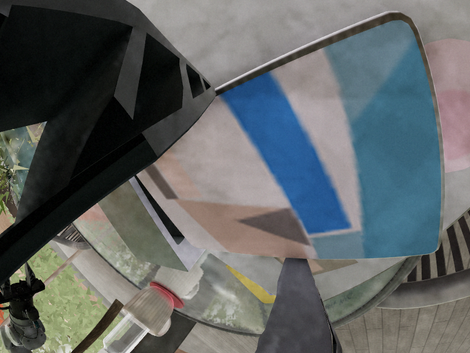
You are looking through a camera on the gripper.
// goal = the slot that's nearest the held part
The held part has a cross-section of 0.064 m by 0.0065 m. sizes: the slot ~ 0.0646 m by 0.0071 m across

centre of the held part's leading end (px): (160, 198)
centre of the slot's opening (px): (151, 192)
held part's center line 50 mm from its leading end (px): (243, 190)
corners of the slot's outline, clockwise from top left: (113, 138), (124, 131), (185, 237), (177, 245)
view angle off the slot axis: 35°
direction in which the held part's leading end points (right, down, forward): [-0.67, 0.20, 0.72]
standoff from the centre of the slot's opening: 7 mm
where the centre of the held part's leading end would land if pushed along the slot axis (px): (151, 198)
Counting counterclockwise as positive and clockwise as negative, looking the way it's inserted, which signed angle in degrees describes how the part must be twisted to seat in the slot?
-6°
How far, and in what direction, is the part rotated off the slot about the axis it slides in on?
6 degrees counterclockwise
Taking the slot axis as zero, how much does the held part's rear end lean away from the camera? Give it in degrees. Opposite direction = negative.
-6
